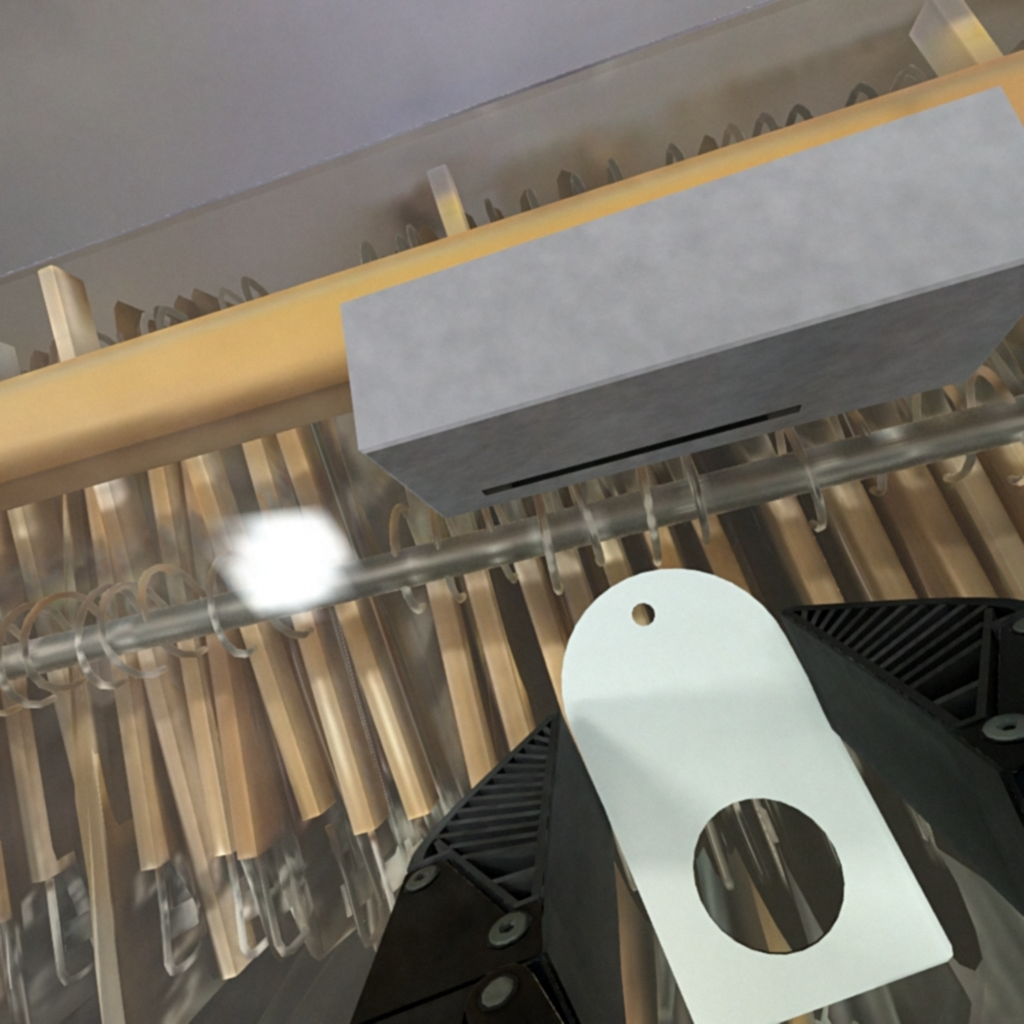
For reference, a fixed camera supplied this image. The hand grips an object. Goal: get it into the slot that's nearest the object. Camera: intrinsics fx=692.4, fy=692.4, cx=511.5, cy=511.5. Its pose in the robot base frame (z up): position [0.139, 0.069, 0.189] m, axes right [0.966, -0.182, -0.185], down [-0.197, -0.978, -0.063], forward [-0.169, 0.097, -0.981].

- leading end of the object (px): (626, 579)
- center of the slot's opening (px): (635, 452)
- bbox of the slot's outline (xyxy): [509, 413, 769, 488]
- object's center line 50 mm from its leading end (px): (731, 799)
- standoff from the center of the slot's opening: 19.0 mm
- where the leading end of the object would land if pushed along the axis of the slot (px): (607, 501)
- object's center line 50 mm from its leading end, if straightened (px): (685, 815)

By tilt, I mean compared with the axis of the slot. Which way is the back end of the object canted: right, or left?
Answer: It's canted right.

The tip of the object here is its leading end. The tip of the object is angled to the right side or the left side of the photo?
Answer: It is angled to the left side.

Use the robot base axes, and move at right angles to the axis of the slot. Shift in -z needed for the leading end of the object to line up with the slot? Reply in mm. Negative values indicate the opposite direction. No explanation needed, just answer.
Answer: -25.9

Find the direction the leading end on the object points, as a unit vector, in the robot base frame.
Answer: [-0.25, 0.96, -0.16]

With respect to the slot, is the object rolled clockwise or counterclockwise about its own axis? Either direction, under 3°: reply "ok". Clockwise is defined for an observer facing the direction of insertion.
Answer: ok

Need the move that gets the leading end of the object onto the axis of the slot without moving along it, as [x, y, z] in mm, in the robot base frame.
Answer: [8.1, 6.2, 25.9]

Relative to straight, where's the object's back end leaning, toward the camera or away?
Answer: It's leaning away from the camera.

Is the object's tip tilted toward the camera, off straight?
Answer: Yes.

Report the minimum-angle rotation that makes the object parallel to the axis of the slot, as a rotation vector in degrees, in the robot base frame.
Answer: [-3, -3, -11]

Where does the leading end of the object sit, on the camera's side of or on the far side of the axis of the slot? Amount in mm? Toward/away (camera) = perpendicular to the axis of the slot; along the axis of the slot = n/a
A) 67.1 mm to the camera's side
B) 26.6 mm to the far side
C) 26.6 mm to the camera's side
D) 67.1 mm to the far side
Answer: B
